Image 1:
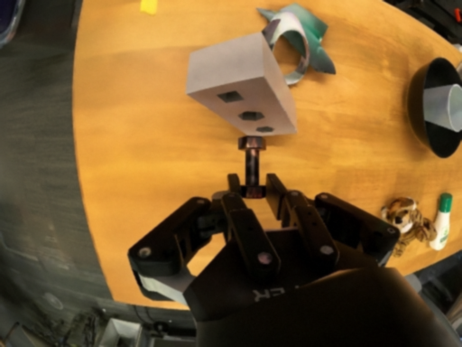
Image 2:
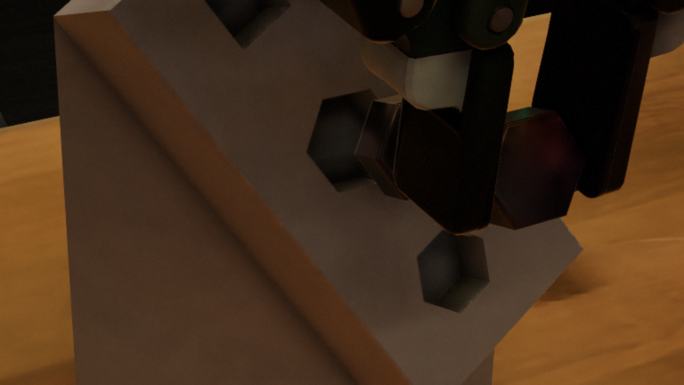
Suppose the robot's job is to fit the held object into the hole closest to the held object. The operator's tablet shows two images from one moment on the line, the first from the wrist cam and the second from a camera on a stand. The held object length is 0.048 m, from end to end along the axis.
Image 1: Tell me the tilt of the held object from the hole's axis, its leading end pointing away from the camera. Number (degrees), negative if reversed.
-5
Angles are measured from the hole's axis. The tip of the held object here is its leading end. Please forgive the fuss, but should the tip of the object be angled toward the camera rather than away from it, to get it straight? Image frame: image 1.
No
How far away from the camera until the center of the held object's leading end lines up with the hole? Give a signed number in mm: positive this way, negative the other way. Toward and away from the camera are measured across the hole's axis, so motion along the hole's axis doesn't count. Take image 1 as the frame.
+0.2
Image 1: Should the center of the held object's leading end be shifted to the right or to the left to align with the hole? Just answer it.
left
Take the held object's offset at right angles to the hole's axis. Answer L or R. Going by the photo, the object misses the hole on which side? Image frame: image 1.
R
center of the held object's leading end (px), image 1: [252, 137]
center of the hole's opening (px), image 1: [251, 116]
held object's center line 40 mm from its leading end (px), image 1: [252, 187]
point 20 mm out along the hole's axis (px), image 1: [251, 139]
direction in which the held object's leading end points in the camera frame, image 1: [0.01, -1.00, 0.02]
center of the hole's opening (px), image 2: [354, 140]
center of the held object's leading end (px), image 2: [398, 141]
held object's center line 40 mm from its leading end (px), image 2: [511, 165]
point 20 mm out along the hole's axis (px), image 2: [400, 144]
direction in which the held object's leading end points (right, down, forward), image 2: [-0.49, -0.14, 0.86]
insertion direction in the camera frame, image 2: [-0.47, -0.06, 0.88]
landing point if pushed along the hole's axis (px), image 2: [356, 138]
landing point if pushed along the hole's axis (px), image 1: [252, 116]
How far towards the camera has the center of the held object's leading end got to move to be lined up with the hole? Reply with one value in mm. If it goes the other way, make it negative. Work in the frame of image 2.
+0.6
